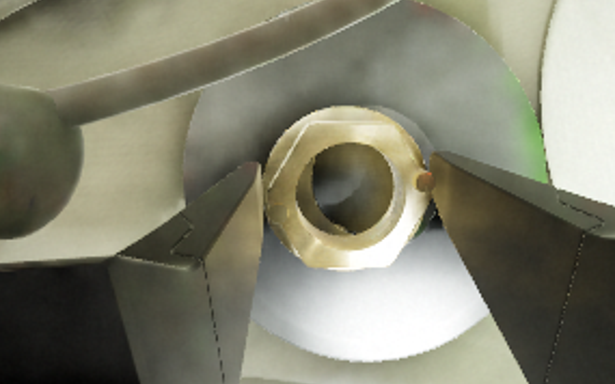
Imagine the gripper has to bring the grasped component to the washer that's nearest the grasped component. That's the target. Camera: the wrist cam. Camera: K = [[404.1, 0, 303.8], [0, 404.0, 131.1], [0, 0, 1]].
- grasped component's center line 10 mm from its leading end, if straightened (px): x=349, y=189
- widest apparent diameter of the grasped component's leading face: 162 px
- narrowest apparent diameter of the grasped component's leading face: 157 px
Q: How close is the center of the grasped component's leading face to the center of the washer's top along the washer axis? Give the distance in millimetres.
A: Hard to tell from nearly end-on: probably 0 to 8 mm. A side view would settle it.
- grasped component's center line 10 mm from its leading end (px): x=349, y=196
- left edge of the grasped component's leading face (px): x=262, y=187
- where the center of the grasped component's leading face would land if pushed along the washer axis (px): x=341, y=186
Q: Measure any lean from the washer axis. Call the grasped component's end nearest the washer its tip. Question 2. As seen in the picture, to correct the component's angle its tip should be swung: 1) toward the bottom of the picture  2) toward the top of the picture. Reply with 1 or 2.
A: 1
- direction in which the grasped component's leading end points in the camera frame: [-0.05, -0.09, 0.99]
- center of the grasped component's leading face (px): x=344, y=187
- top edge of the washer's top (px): x=366, y=103
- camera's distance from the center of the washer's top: 12.2 cm
